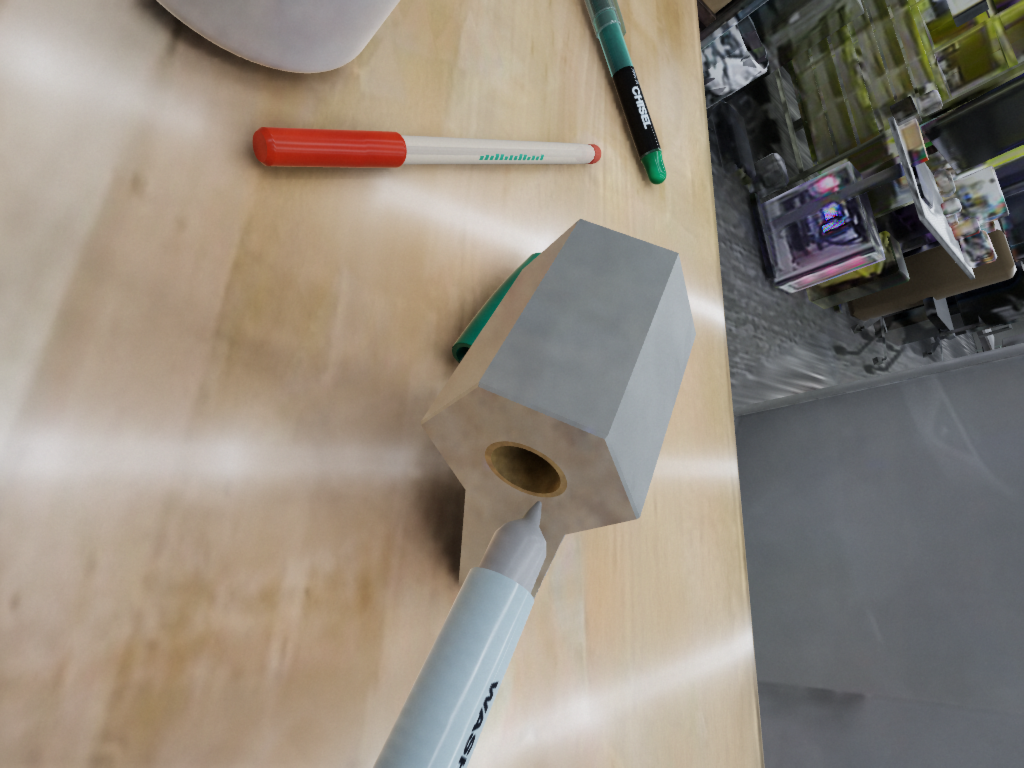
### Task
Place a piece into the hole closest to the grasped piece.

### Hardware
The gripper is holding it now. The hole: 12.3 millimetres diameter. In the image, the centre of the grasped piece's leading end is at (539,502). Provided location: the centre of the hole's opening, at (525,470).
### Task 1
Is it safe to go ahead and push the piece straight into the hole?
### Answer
Not yet. Shift the piece 4 mm to the left and 2 mm toward the viewer. Then slide it straight in.
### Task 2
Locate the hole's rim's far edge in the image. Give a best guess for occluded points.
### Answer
(518,486)
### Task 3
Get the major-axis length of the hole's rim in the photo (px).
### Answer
75 px
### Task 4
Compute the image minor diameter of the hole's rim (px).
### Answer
37 px
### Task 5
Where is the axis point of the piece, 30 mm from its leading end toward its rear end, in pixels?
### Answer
(452,692)
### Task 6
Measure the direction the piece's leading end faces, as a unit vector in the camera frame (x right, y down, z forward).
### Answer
[0.41, -0.71, 0.57]
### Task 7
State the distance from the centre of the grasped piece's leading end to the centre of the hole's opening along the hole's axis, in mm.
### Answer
3 mm
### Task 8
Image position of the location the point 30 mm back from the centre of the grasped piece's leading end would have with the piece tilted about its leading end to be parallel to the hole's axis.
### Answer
(455,692)
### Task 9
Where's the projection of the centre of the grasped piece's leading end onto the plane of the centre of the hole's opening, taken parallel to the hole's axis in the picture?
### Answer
(546,487)
